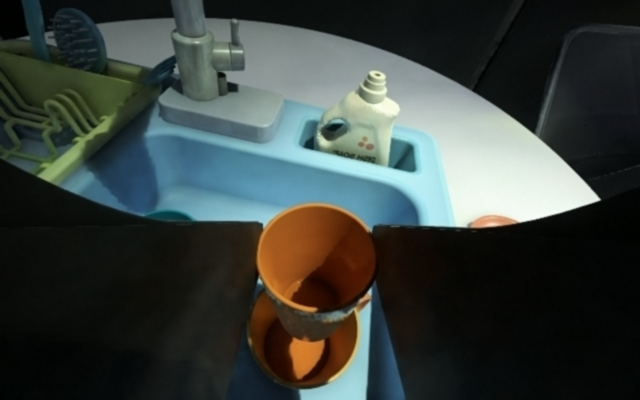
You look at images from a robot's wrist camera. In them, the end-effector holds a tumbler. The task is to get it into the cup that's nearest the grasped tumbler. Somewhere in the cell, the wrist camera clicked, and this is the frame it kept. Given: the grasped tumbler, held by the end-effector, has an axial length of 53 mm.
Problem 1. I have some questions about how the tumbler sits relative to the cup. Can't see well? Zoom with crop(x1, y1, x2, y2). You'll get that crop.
crop(220, 190, 430, 400)
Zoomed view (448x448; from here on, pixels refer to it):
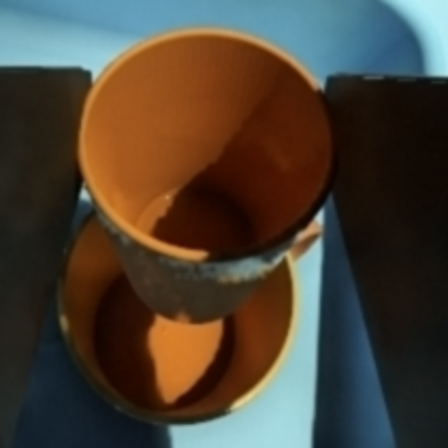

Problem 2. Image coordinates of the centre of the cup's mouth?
(181, 281)

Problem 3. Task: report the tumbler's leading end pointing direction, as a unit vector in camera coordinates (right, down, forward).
[-0.07, 0.65, 0.76]

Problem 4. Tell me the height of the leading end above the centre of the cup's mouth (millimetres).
18.2

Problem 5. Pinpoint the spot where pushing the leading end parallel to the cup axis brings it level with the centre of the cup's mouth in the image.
(184, 279)

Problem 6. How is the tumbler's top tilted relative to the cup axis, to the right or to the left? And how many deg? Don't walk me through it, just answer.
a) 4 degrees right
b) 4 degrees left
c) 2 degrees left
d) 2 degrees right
b

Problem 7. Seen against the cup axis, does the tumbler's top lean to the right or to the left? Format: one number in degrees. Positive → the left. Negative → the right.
+4

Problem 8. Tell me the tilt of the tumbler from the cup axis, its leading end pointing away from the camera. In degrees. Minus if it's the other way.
+2

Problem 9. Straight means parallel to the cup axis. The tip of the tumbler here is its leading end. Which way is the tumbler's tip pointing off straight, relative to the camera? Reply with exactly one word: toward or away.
away
